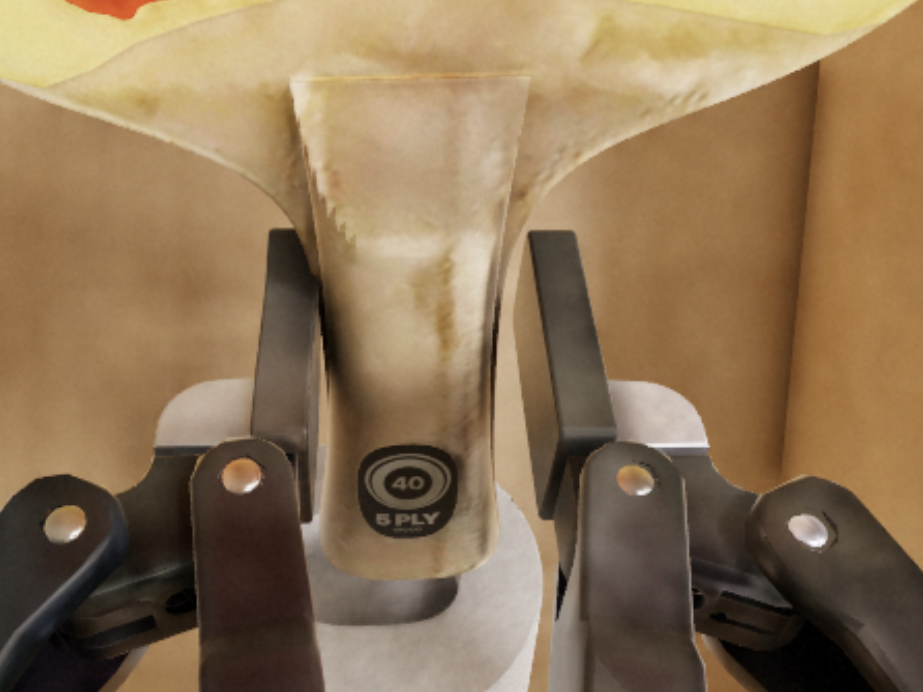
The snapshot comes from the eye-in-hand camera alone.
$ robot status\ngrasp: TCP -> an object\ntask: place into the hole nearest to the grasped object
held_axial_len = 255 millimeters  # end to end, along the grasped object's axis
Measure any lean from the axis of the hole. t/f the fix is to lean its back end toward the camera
false

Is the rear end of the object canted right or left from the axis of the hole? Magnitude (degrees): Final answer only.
1 deg right

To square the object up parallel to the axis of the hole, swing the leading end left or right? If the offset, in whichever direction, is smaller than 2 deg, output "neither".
neither

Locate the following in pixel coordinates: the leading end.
(409, 523)

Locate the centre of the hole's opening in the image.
(373, 565)

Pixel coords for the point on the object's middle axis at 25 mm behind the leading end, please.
(412, 442)

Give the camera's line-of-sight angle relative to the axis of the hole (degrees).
34

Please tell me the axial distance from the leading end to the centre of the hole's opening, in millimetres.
14.5

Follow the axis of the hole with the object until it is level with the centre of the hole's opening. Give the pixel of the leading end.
(408, 568)

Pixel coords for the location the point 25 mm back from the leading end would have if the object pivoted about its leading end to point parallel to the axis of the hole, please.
(410, 433)

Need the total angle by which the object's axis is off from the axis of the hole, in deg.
5
